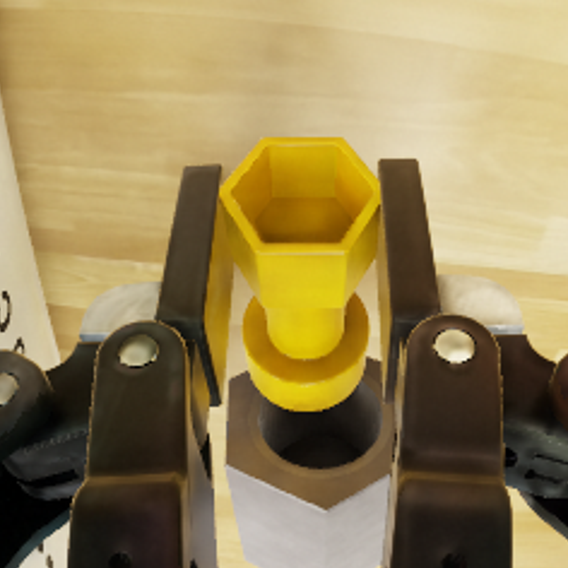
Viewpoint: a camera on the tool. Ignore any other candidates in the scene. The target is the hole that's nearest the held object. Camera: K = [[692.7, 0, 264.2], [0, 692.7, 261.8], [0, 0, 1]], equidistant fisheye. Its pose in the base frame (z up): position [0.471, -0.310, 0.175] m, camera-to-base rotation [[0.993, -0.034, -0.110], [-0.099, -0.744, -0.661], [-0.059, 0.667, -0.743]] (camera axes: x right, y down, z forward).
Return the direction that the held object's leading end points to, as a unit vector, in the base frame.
[-0.05, -0.96, -0.27]
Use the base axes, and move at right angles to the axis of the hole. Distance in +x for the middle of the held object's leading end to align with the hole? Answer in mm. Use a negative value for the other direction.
+3.5
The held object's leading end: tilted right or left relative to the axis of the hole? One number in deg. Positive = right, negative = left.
0
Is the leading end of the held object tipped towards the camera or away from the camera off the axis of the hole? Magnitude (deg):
16° away
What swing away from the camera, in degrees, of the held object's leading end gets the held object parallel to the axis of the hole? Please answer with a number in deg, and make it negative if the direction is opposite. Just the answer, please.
-16
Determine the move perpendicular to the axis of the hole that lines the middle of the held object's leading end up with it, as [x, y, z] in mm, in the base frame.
[3.5, -0.1, 12.4]
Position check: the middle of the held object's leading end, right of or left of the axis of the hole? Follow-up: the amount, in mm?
3.2 mm left
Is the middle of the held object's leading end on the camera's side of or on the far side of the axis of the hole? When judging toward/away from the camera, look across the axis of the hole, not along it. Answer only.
Far side
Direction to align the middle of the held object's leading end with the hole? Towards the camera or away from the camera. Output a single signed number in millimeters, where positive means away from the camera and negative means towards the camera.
-12.5
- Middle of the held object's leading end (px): (306, 357)
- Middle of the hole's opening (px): (320, 416)
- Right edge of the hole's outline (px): (382, 414)
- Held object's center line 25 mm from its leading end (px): (305, 308)
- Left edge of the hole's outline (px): (258, 417)
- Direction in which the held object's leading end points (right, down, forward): [0.06, 0.54, 0.84]
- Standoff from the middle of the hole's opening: 7.3 mm
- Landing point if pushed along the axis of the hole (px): (306, 376)
